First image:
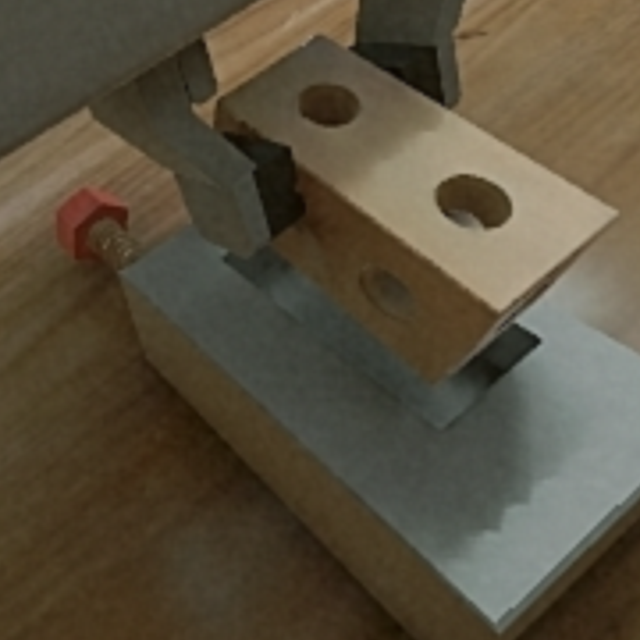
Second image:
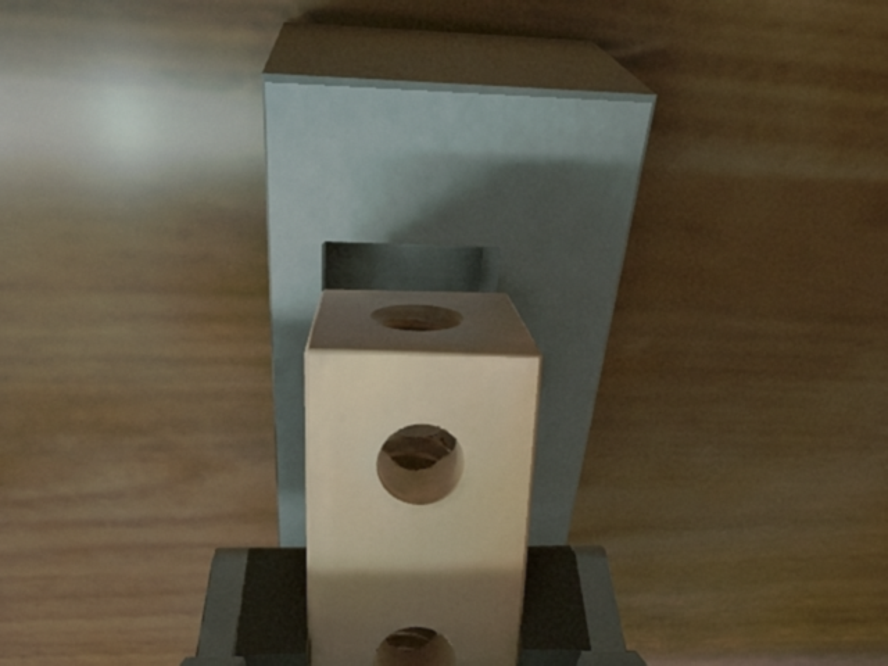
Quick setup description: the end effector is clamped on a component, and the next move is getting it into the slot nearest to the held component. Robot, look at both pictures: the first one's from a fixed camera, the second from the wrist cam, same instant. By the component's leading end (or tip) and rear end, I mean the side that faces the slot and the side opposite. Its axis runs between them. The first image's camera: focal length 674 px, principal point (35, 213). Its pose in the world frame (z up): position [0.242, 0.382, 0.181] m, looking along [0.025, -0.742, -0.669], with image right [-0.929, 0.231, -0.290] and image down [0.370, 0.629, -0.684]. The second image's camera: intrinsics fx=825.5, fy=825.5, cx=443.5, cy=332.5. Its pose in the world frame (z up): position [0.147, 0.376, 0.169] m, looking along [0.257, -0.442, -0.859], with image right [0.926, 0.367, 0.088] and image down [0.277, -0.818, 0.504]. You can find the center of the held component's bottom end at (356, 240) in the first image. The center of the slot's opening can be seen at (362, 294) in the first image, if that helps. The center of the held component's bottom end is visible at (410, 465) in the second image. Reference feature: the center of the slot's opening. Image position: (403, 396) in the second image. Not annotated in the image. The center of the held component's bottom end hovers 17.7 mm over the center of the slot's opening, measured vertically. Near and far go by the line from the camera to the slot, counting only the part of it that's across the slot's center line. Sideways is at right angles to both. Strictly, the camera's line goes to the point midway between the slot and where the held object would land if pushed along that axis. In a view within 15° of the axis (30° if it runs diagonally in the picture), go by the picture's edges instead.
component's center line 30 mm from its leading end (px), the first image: (395, 149)
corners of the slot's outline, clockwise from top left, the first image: (219, 258), (305, 196), (544, 340), (440, 430)
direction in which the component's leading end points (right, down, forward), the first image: [0.15, 0.57, 0.81]
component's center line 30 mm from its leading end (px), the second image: (417, 567)
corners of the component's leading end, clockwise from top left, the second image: (321, 288), (508, 292), (487, 619), (322, 621)
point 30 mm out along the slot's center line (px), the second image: (412, 507)
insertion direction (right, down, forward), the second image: [-0.09, -0.50, 0.86]
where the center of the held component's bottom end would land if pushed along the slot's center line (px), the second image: (405, 405)
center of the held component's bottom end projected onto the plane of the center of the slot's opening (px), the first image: (354, 290)
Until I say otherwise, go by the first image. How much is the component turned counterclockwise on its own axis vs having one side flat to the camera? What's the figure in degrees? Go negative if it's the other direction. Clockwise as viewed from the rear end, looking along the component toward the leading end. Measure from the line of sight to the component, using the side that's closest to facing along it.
-23
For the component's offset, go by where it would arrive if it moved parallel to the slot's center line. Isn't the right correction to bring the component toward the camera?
Yes
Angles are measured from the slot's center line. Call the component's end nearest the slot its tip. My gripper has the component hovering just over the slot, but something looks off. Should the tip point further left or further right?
Further right.
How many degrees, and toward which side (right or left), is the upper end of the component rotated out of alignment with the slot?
11° to the right
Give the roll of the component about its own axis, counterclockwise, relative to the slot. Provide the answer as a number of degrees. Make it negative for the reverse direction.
1
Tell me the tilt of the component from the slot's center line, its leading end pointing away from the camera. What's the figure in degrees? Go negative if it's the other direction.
7
